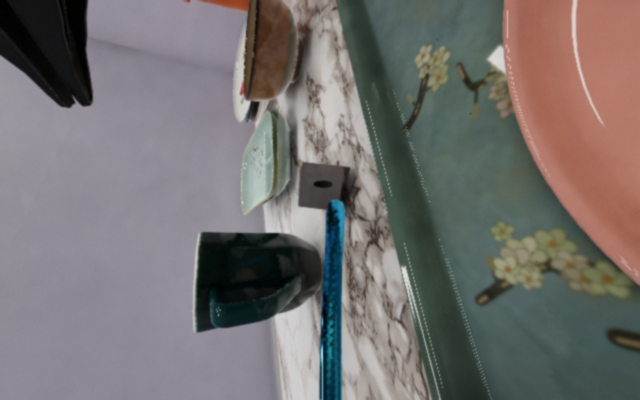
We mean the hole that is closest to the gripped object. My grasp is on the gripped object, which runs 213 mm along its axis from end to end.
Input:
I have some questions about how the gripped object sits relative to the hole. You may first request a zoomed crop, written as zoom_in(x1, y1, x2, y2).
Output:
zoom_in(280, 150, 380, 250)
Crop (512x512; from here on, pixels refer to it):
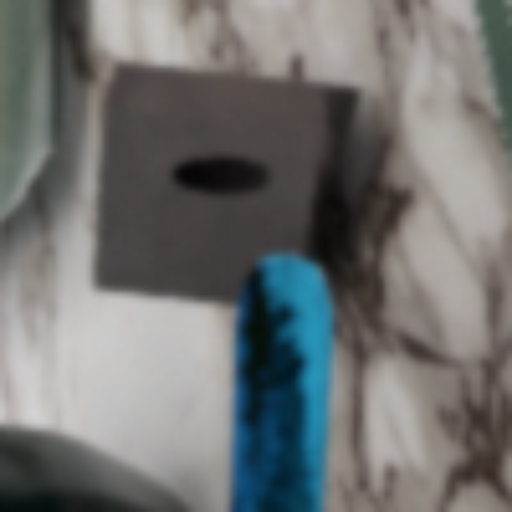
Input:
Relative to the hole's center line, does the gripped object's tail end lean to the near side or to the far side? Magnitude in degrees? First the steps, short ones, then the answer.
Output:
Leading end at x=286, y=257
30 mm back along its center line: x=284, y=433
If it were straight, that would be at x=284, y=401
The difference has a component of 33.8 px to the far side
At about 7.07 px/mm, that's 33.8 / 7.07 = 4.8 mm
Its tail end leans asin(4.8 / 30) = 9° that way, so its leading end points to the near side
=> 9° to the far side
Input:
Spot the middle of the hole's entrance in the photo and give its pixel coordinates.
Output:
x=221, y=175
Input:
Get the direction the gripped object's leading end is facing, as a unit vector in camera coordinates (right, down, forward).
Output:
[0.06, -0.65, 0.76]
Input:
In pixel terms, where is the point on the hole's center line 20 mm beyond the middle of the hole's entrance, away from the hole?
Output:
x=214, y=244
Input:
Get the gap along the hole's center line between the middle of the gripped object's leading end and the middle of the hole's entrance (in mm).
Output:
24.1
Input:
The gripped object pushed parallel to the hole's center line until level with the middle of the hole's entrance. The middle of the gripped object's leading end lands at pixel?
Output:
x=287, y=172
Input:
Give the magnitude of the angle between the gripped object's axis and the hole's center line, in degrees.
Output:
9
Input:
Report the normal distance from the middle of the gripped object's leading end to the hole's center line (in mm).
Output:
9.7
